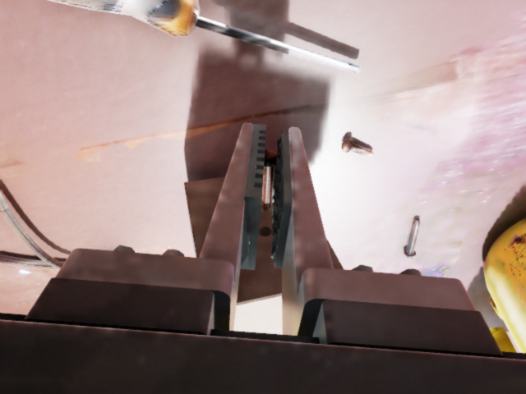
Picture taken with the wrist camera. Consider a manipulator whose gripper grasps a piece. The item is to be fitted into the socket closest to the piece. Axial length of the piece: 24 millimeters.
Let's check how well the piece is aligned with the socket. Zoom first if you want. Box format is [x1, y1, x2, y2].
[200, 140, 350, 290]
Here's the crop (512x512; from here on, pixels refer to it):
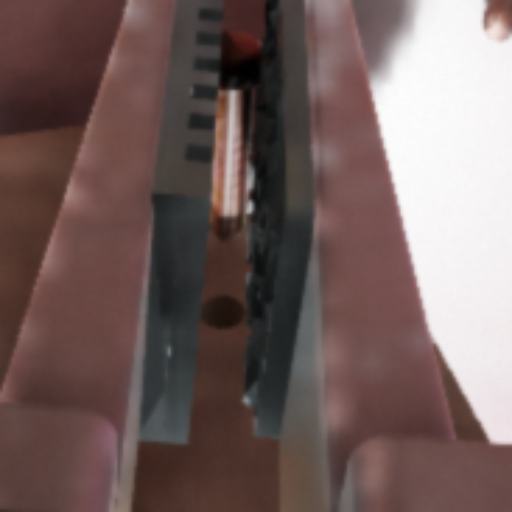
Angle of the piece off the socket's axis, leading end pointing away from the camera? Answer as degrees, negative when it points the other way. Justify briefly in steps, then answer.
Leading end at (225, 235)
20 mm back along its center line: (231, 80)
If it were straight, that would be at (232, 78)
The difference has a component of 2.0 px closer to the camera
At about 5.97 px/mm, that's 2.0 / 5.97 = 0.3 mm
Its back end leans asin(0.3 / 20) = 1° that way, so its leading end points farther from the camera
Answer: +1
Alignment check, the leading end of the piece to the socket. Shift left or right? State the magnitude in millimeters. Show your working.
Leading end at (225, 235), socket at (222, 312)
Gap along the axis ≈ 13.3 mm
Pushed straight in, it lands at (221, 323)
Its miss has a component of 0.1 px left
Scale that way ≈ 8.8 px/mm
Offset = 0.1 / 8.8 = 0.0 mm
Answer: 0.0 mm
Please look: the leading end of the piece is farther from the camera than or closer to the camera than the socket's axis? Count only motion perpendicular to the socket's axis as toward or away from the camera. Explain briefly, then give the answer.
Leading end at (225, 235), socket at (222, 312)
Gap along the axis ≈ 13.3 mm
Pushed straight in, it lands at (221, 323)
Its miss has a component of 11.7 px closer to the camera
Scale that way ≈ 6.34 px/mm
Offset = 11.7 / 6.34 = 1.8 mm
Answer: Closer
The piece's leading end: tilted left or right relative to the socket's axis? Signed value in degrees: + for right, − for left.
0
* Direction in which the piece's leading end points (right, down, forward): [-0.02, 0.76, 0.65]
